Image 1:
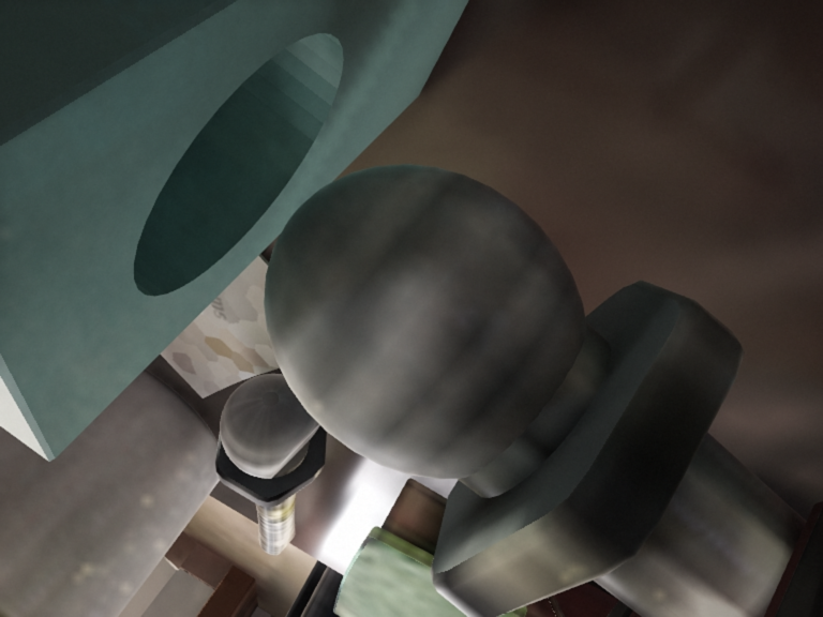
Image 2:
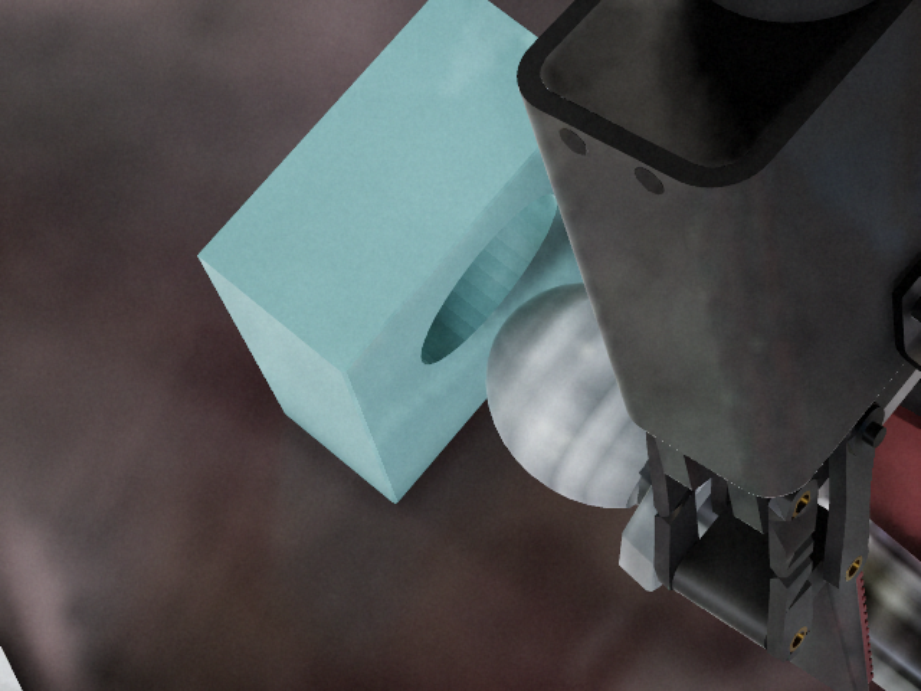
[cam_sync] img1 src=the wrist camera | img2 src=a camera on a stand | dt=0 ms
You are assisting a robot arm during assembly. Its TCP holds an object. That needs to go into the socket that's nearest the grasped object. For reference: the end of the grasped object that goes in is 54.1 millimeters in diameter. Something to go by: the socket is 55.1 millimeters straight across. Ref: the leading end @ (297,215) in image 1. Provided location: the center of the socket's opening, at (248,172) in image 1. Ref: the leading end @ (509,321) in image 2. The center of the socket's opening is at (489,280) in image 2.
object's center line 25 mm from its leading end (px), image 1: (400,300)
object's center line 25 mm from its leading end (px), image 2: (583,380)
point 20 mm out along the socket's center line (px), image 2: (549,327)
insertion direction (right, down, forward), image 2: [-0.77, -0.61, 0.21]
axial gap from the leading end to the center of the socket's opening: 1.0 cm
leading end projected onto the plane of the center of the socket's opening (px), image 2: (478,297)
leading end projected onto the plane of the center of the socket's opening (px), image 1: (252,181)
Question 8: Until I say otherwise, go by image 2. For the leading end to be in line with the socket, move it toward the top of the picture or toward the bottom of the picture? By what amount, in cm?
0.5 cm up
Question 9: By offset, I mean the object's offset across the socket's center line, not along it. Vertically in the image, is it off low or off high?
Low
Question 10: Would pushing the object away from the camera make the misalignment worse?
Yes
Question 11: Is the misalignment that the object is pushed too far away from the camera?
Yes
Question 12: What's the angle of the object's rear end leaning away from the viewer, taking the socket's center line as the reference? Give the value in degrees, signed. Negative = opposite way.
-2
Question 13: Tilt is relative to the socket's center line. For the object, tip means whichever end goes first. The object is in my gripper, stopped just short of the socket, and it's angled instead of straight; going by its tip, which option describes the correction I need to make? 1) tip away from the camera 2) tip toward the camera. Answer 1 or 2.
2
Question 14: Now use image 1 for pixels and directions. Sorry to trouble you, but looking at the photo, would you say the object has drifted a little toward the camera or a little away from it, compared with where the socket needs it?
away
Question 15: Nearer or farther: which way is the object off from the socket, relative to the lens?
Farther
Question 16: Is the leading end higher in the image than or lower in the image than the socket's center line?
lower
